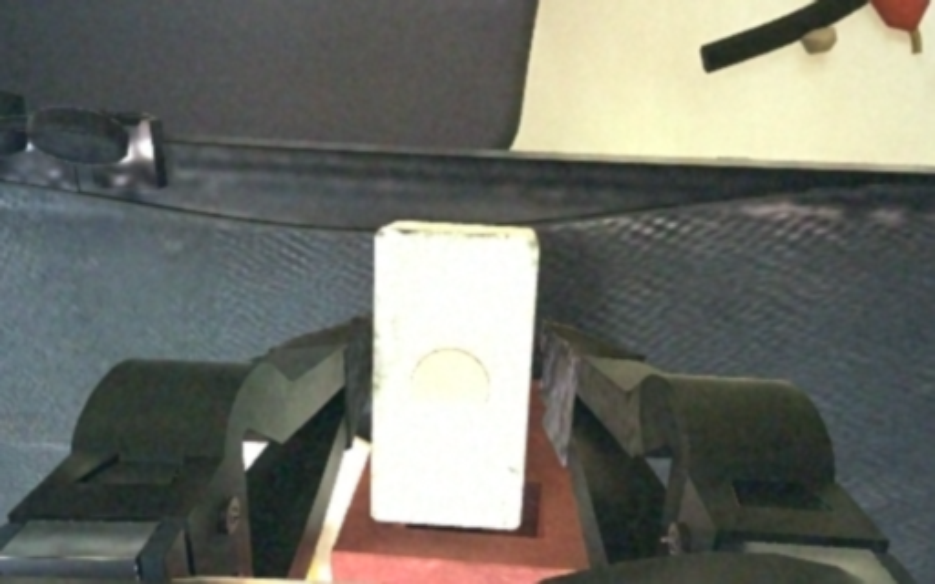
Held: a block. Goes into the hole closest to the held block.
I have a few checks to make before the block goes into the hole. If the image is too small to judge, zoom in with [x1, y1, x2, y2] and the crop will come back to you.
[240, 24, 800, 584]
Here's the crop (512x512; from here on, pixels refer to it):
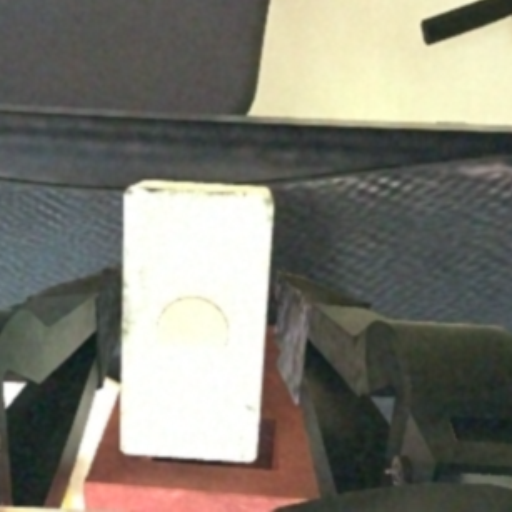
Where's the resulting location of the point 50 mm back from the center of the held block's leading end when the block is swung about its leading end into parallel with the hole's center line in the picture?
(196, 272)
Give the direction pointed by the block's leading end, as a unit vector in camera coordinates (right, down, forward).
[-0.03, 0.98, 0.19]
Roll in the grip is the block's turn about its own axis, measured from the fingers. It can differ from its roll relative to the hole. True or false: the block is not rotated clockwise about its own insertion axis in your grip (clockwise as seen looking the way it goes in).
False
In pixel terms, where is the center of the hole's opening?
(211, 438)
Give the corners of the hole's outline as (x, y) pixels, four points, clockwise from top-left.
(152, 410), (276, 419), (279, 470), (139, 459)
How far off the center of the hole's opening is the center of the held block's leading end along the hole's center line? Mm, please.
3 mm
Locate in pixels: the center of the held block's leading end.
(191, 438)
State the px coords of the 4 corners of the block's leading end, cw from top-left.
(135, 416), (255, 424), (256, 463), (119, 454)
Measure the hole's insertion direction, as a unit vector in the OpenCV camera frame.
[-0.04, 0.94, 0.33]
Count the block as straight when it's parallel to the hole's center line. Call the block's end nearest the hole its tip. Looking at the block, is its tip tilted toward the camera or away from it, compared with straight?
toward
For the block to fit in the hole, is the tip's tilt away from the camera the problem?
No
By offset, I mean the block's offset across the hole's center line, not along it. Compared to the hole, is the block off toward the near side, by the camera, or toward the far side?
Toward the near side, 5 mm.
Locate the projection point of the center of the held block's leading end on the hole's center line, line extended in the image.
(212, 428)
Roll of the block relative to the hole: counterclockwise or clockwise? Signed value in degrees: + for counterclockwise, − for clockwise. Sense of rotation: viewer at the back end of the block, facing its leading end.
0
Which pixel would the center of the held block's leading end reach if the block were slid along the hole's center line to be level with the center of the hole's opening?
(191, 448)
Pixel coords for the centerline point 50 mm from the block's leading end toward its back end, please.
(196, 263)
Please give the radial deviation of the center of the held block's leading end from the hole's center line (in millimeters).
8 mm
